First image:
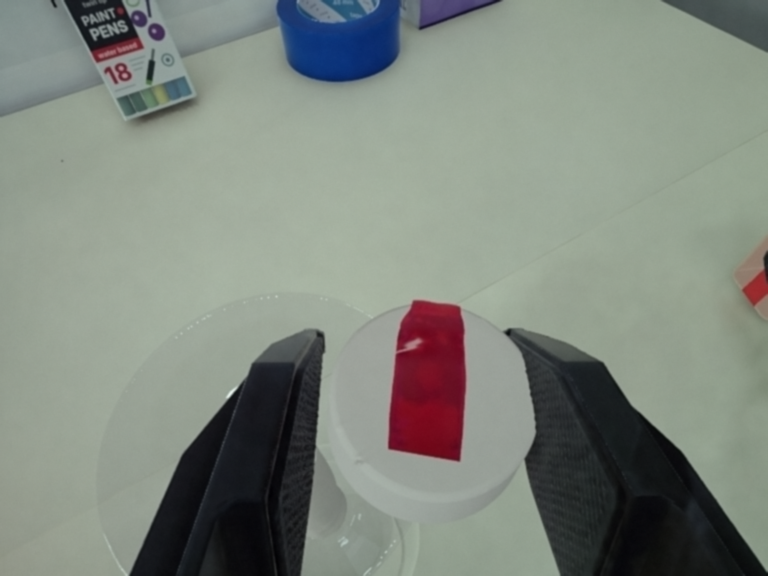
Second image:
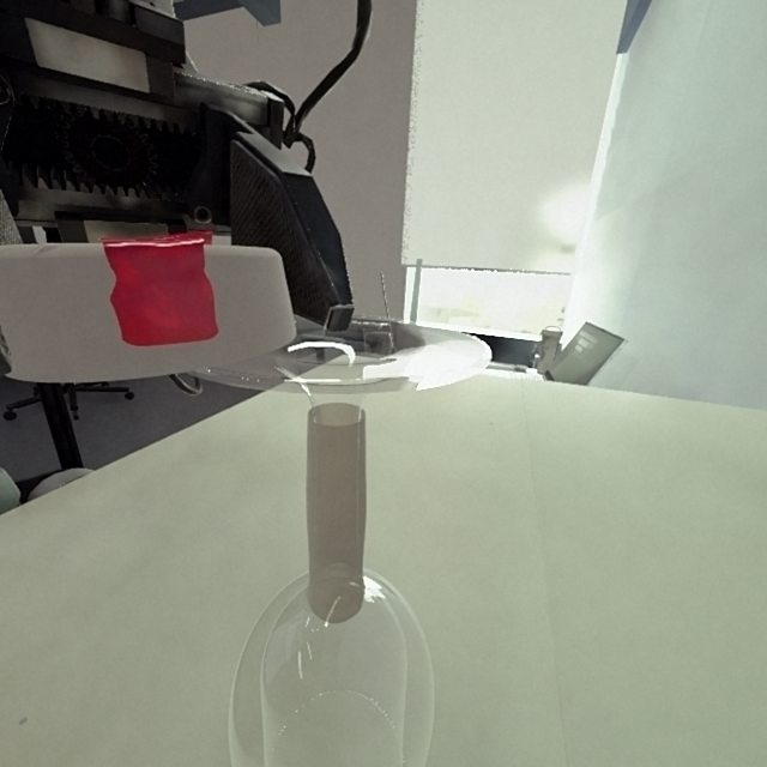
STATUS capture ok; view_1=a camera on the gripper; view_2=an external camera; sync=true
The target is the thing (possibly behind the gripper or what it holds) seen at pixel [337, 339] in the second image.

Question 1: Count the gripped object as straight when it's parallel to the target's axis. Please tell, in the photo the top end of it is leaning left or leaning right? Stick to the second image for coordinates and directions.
left
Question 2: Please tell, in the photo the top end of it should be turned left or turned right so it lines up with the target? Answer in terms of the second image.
right
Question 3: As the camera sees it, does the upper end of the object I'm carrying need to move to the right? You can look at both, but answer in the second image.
Yes
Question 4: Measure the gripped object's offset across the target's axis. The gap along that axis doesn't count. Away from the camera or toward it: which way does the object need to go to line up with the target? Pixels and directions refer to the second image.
away
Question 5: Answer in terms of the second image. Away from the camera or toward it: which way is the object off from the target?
toward
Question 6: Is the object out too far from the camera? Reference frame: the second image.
No
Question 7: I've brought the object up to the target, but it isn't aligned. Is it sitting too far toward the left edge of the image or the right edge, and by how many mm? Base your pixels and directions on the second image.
The left edge, 30.4 mm
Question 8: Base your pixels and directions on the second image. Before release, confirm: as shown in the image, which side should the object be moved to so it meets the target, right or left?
Right
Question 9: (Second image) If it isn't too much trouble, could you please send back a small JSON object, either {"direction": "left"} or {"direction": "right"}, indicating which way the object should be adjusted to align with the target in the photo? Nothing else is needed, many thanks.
{"direction": "right"}
